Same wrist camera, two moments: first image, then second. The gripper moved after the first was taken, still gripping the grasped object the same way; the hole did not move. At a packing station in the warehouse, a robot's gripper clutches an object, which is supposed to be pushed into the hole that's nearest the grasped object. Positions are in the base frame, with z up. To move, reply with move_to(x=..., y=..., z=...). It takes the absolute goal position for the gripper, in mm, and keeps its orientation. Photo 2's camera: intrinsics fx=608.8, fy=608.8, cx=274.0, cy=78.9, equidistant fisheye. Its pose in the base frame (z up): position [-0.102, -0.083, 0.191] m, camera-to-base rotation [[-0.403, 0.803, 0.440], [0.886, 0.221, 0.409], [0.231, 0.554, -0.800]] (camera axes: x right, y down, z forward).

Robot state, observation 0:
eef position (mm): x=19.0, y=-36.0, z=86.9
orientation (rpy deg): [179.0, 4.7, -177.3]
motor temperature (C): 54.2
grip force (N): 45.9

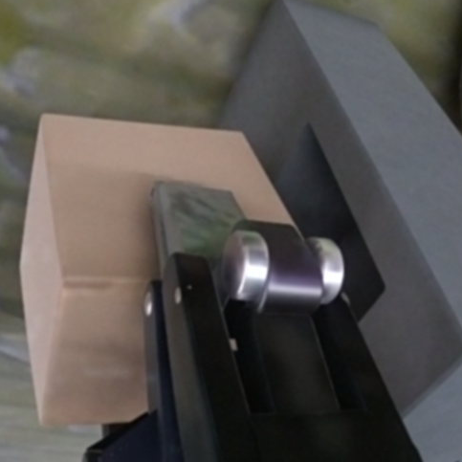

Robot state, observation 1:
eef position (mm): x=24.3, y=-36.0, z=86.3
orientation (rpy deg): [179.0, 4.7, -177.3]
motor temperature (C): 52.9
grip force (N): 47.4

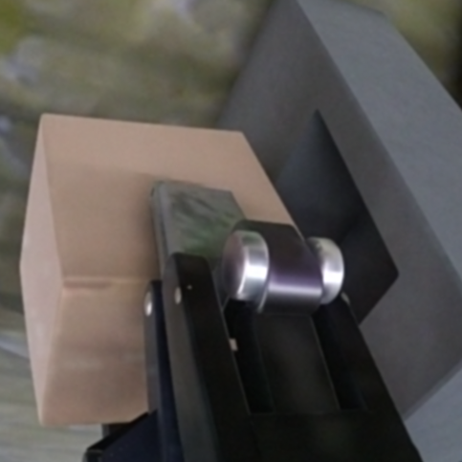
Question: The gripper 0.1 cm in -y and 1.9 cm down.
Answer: move_to(x=24.3, y=-37.0, z=67.3)
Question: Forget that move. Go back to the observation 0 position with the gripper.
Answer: move_to(x=19.0, y=-36.0, z=86.9)
